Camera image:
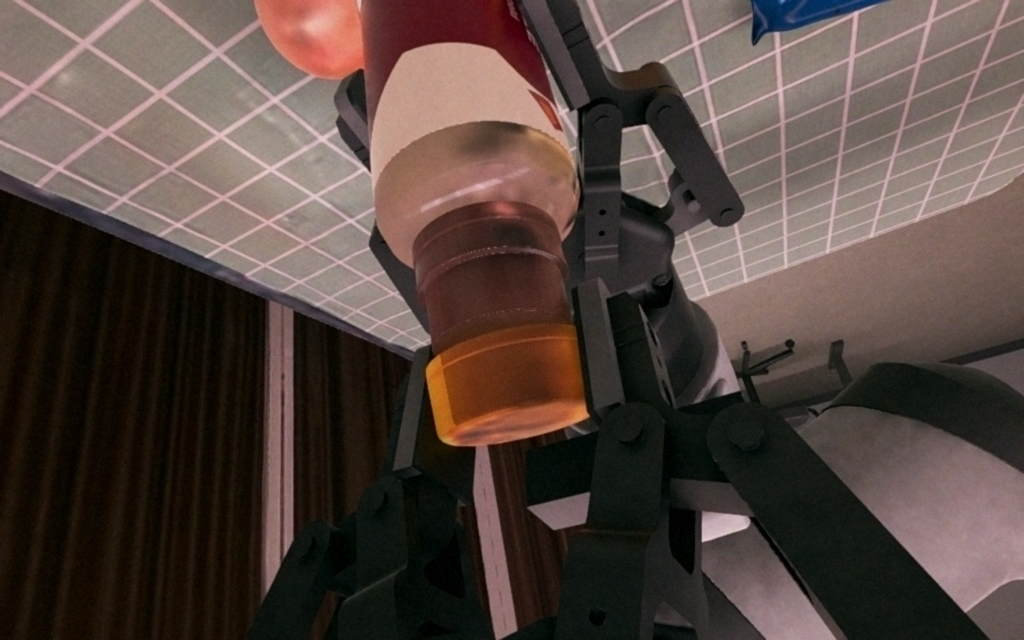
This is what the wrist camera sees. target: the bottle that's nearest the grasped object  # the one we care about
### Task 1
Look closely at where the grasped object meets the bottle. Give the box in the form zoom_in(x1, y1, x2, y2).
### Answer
zoom_in(370, 210, 620, 460)
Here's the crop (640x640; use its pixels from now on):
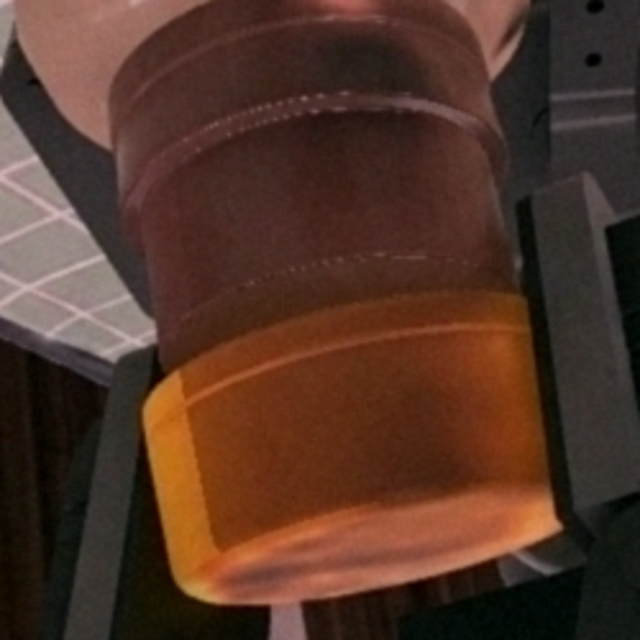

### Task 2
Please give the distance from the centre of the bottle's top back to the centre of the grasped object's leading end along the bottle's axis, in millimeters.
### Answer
3.8 mm

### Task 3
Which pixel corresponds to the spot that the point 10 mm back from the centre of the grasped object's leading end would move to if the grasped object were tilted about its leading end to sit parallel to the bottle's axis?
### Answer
(375, 479)

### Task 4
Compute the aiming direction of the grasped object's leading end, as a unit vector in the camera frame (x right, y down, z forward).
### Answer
[-0.21, -0.91, 0.36]

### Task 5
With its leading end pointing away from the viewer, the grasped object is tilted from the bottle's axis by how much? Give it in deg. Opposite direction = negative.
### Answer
-4

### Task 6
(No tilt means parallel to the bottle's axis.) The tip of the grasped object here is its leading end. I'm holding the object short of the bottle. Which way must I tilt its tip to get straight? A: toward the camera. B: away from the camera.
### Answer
B

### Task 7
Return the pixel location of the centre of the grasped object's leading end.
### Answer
(355, 377)

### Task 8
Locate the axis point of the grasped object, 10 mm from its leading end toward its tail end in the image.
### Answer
(378, 480)

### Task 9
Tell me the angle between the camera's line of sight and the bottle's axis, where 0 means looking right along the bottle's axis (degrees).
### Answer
67°

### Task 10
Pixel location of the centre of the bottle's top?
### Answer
(343, 341)

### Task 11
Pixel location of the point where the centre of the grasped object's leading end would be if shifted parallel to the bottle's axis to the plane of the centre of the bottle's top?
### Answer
(348, 340)

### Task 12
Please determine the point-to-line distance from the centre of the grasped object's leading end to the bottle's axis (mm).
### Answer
0.5 mm
